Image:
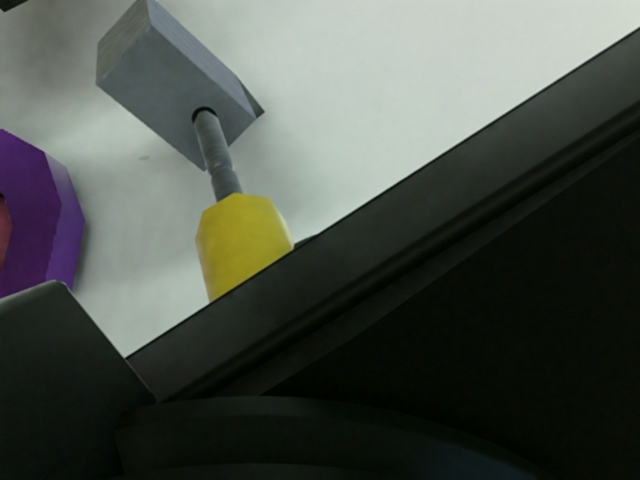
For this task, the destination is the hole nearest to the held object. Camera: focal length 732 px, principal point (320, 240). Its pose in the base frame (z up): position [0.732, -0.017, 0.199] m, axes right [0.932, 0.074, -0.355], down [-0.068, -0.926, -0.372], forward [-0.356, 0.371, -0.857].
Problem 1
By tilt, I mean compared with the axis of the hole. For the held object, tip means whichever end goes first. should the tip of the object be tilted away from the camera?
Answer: yes
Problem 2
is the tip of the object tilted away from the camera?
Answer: no
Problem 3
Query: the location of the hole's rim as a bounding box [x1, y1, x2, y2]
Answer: [191, 106, 217, 130]
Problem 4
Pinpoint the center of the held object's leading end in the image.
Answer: (204, 116)
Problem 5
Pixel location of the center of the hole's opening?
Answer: (204, 118)
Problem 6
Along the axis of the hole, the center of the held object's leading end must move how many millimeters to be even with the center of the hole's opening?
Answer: 17.9 mm
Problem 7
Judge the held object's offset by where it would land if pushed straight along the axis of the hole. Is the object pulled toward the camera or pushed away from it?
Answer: pulled
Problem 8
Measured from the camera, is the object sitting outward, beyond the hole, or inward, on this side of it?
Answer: Inward
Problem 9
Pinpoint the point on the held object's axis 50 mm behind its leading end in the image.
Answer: (242, 236)
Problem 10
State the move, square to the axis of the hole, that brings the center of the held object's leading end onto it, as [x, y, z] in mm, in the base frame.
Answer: [-0.6, -4.2, -6.3]
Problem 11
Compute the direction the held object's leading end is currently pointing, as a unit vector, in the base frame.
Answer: [-0.48, 0.82, -0.33]
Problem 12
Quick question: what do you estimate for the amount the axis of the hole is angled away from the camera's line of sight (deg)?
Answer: 21°
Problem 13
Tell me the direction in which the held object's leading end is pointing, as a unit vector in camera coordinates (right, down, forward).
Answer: [-0.27, -0.60, 0.75]
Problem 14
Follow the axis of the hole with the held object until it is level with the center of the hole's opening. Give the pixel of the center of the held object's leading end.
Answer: (196, 93)
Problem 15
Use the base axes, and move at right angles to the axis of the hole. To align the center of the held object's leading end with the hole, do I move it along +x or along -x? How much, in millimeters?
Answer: -x, 0.6 mm
